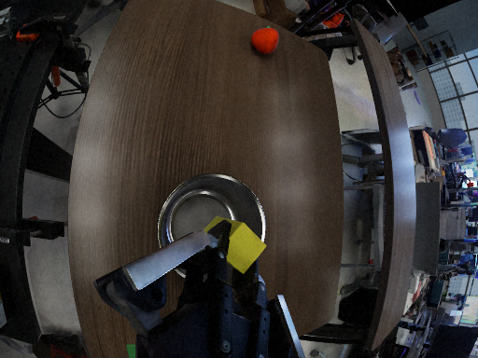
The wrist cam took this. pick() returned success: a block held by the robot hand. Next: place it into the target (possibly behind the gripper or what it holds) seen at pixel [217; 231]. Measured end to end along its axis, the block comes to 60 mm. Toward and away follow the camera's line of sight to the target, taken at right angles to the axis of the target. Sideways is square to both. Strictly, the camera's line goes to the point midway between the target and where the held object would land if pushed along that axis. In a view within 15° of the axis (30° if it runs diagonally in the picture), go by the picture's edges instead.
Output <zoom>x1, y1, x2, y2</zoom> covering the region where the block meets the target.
<zoom>120, 120, 300, 300</zoom>
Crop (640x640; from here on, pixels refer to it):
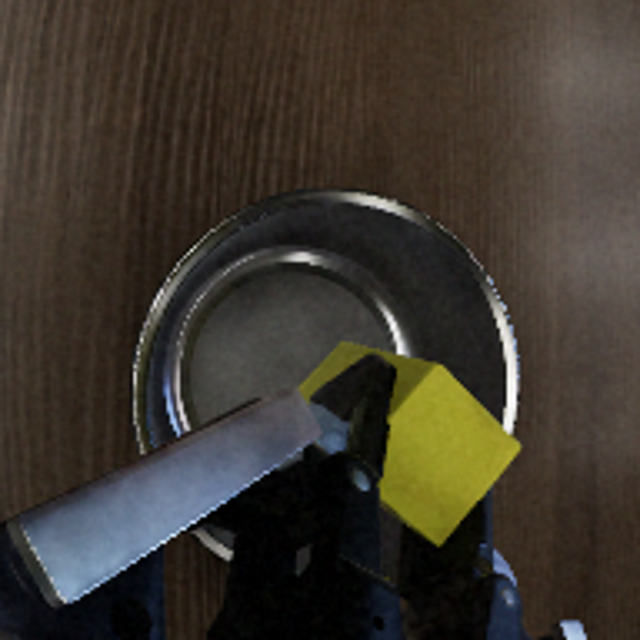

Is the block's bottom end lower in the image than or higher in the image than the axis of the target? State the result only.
Lower

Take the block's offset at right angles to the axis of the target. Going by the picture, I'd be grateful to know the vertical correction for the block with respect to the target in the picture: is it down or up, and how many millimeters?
Up, 4.4 mm

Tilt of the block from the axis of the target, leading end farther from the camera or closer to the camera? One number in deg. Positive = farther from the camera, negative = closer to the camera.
0

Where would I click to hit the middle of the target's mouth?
(344, 395)

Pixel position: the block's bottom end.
(343, 411)

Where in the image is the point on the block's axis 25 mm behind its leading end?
(378, 427)

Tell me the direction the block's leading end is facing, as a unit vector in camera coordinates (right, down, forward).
[-0.44, 0.09, 0.89]

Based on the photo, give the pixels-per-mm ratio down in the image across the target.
3.5

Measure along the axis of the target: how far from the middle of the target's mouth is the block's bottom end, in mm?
Unclear from this far: roughly 0 to 11 mm. A closer look would settle it.

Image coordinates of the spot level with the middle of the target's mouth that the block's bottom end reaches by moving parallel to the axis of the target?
(341, 410)
